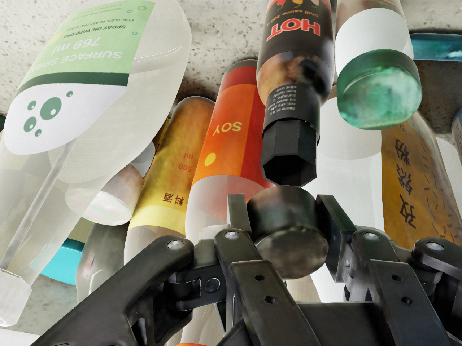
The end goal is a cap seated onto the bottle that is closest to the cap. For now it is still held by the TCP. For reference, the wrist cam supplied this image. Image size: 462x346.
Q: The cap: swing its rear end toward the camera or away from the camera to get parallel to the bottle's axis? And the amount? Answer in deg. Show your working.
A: If it were straight, the cap would be seen about 58° from end-on
It's seen about 45° from end-on
Its rear end leans 58 - 45 = 13° toward the camera, so its leading end points away from the camera
Final answer: 13 deg away
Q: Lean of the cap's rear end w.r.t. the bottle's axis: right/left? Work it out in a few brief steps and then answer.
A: Leading end at (280, 213)
20 mm back along its center line: (286, 247)
If it were straight, that would be at (277, 253)
The difference has a component of 9.3 px right
At about 2.44 px/mm, that's 9.3 / 2.44 = 3.8 mm
Its rear end leans asin(3.8 / 20) = 11° that way, so its leading end points left
Final answer: Right
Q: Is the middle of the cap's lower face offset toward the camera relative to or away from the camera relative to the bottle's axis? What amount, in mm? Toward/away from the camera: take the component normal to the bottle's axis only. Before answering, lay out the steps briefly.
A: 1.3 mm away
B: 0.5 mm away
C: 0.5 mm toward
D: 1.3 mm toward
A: Leading end at (280, 213), bottle at (288, 171)
Gap along the axis ≈ 23.7 mm
Pushed straight on, it lands at (283, 172)
Its miss has a component of 1.6 px away from the camera
Scale that way ≈ 1.27 px/mm
Offset = 1.6 / 1.27 = 1.3 mm
Final answer: A
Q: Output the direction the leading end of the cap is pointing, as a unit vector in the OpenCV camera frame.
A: [-0.03, -0.62, 0.78]
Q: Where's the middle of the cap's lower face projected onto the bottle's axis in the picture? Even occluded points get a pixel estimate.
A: (285, 212)
